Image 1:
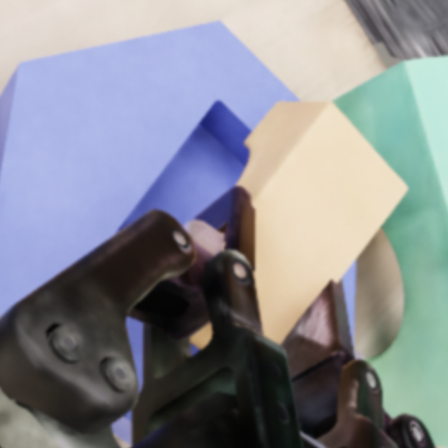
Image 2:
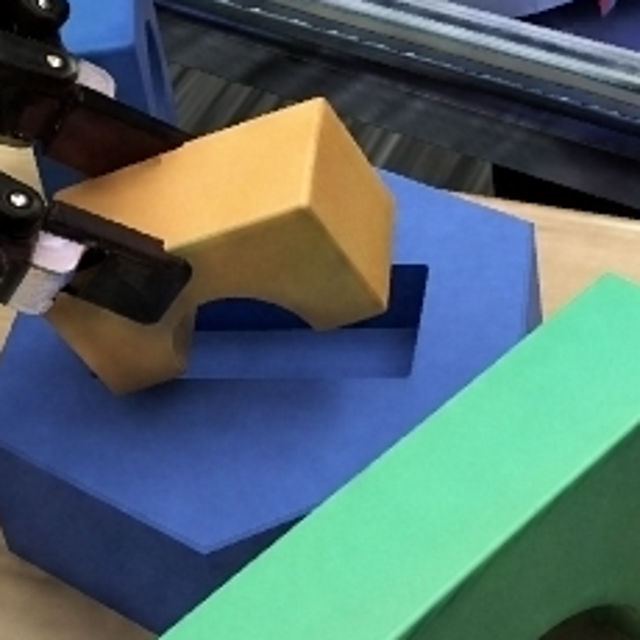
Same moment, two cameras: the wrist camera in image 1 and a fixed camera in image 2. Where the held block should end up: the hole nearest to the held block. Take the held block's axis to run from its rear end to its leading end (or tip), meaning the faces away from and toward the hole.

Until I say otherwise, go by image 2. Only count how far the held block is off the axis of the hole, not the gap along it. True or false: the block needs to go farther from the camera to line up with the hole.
True
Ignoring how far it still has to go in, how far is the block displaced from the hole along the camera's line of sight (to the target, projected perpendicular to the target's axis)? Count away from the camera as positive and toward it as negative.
-9 mm
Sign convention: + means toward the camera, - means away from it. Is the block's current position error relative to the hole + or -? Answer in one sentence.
The error is +.
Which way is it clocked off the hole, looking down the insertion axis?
Counterclockwise
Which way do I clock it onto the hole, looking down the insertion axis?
Clockwise
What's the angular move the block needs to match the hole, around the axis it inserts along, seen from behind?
2 degrees clockwise
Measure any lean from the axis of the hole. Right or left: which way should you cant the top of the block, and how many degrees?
Right, 21 degrees
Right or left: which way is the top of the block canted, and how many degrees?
Left, 21 degrees
